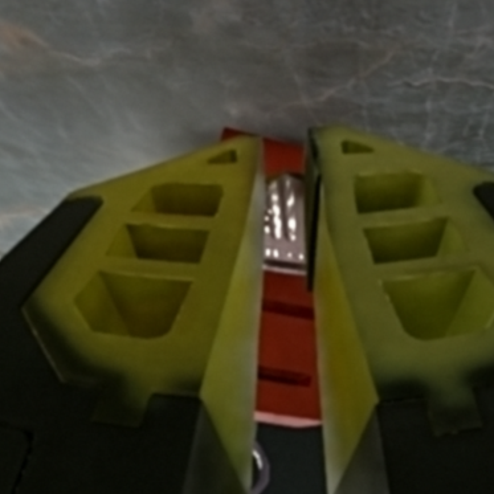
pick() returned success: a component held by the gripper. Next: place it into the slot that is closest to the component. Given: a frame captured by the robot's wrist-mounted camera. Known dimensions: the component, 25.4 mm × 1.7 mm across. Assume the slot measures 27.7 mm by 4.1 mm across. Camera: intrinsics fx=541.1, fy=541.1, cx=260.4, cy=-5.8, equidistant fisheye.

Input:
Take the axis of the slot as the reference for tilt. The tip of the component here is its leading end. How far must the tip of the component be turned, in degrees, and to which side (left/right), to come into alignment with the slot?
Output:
15 degrees, left
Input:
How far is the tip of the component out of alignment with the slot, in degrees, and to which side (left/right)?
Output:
15 degrees, right
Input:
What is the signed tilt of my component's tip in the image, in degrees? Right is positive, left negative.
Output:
15°
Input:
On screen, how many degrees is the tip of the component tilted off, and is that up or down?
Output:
2°, down
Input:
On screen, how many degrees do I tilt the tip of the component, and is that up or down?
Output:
2°, up
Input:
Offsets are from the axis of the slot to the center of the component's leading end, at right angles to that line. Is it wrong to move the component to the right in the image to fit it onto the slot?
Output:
No
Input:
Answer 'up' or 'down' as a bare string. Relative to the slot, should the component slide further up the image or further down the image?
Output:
down
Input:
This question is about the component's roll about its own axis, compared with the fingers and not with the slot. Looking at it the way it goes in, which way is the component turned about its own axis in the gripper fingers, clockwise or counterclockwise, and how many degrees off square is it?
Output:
10° clockwise
